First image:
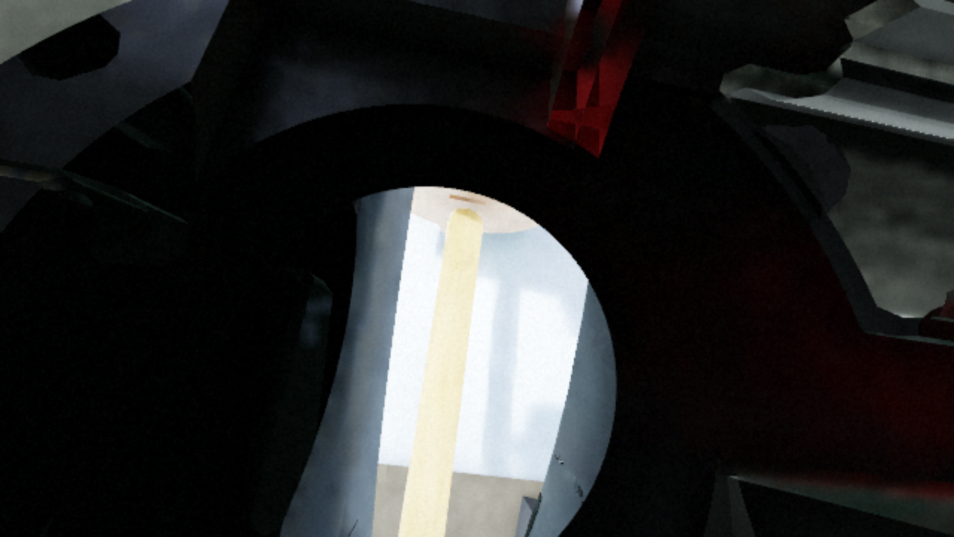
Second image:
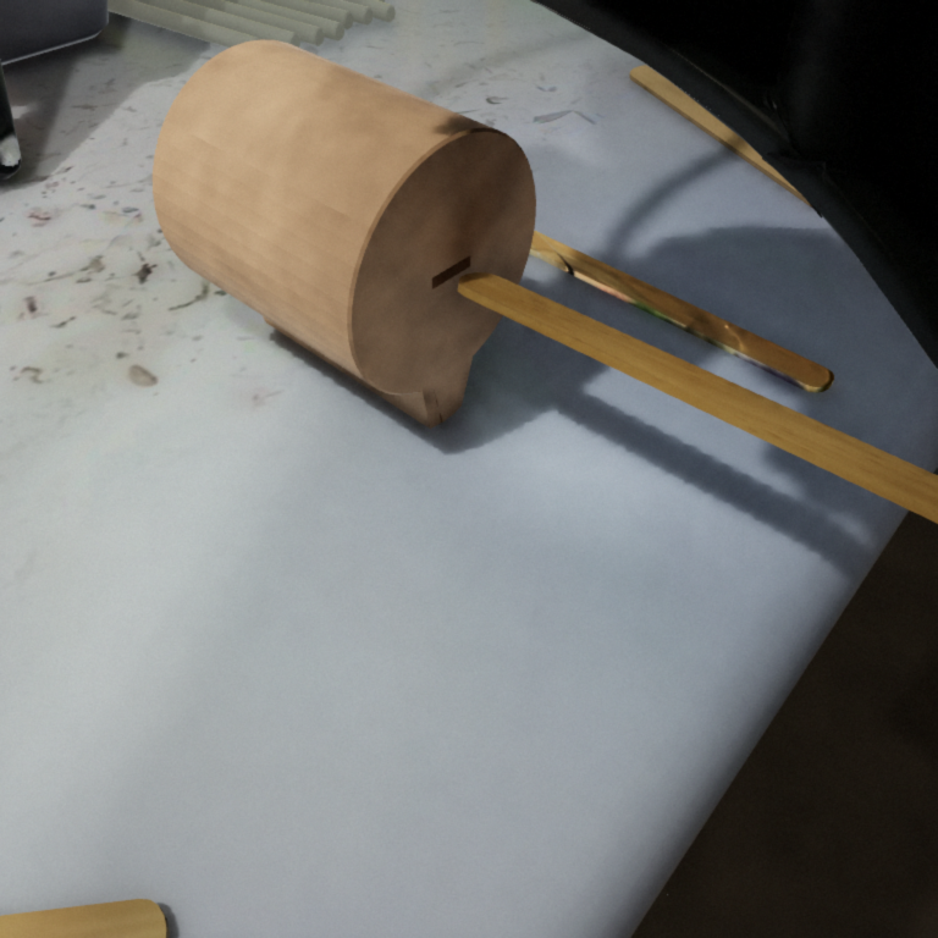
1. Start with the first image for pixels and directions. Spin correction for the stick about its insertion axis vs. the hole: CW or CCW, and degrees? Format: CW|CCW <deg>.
CCW 13

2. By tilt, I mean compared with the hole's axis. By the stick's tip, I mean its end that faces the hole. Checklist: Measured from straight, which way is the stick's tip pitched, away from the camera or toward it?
The tip is pitched 2° away from the camera.

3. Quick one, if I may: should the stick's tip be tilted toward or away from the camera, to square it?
Toward
